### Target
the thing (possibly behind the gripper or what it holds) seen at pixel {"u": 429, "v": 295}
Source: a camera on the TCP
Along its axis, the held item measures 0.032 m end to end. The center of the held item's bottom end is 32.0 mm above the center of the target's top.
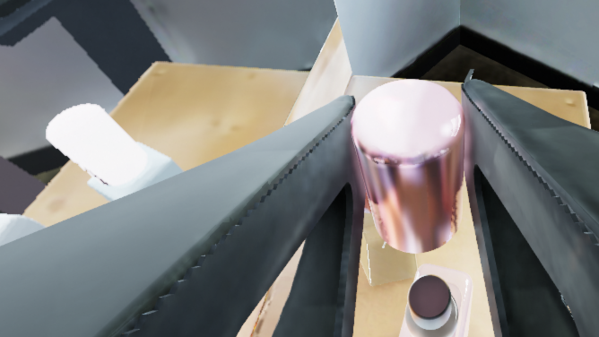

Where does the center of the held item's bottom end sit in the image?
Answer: (418, 212)
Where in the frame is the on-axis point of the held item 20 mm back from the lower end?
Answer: (411, 153)
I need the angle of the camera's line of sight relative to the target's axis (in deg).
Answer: 17
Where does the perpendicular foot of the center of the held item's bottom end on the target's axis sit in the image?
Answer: (422, 244)
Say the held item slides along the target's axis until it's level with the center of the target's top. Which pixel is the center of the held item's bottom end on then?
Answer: (425, 267)
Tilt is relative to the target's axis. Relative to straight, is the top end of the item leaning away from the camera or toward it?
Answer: It leans 3 degrees away from the camera.
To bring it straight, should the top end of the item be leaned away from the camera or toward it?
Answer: Lean it 3 degrees toward the camera.
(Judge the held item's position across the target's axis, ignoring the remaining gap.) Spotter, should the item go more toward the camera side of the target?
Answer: Yes
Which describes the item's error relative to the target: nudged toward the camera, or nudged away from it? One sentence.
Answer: It's nudged away from the camera.
